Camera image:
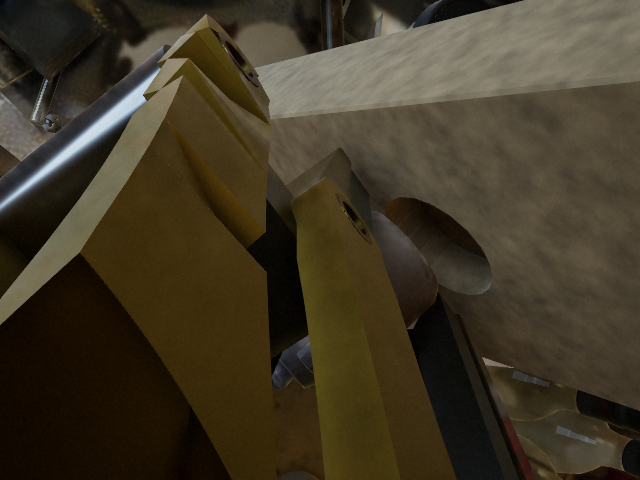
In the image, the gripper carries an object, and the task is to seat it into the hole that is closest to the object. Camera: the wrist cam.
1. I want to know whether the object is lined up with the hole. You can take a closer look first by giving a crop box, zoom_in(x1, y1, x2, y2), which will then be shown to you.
zoom_in(310, 80, 580, 350)
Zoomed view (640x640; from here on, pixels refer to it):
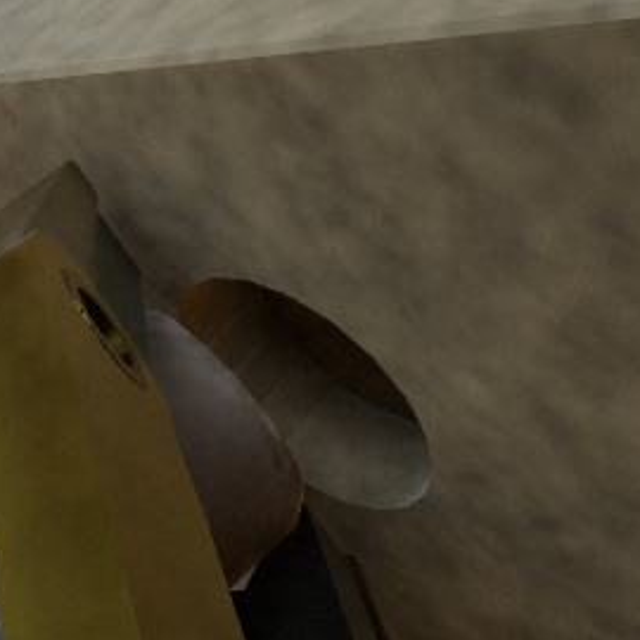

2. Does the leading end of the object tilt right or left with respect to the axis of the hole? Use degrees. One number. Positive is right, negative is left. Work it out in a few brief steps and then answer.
Leading end at (202, 400)
10 mm back along its center line: (125, 470)
If it were straight, that would be at (135, 472)
The difference has a component of 9.2 px left
At about 10.87 px/mm, that's 9.2 / 10.87 = 0.8 mm
Its tail end leans asin(0.8 / 10) = 5° that way, so its leading end points right
So: 5

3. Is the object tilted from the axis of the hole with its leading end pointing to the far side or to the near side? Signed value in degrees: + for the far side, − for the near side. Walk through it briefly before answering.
If it were straight, the object would be seen about 65° from end-on
It's seen about 75° from end-on
Its tail end leans 75 - 65 = 10° to the far side, so its leading end points to the near side
So: -10

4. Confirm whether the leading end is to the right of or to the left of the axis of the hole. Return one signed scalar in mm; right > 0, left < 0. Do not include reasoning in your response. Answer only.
-6.4

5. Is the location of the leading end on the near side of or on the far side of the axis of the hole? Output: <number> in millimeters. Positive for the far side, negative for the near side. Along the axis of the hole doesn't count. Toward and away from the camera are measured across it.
-0.6

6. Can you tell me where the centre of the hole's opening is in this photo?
(297, 397)

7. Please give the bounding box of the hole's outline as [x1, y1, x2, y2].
[177, 277, 432, 508]

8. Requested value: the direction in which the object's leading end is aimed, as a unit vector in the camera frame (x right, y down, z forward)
[0.74, -0.65, 0.19]

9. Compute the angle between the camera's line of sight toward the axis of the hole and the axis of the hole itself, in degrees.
62°

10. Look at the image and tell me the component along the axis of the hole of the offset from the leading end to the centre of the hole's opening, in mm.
7.2 mm

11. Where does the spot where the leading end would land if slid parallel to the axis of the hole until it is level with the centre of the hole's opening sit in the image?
(249, 350)
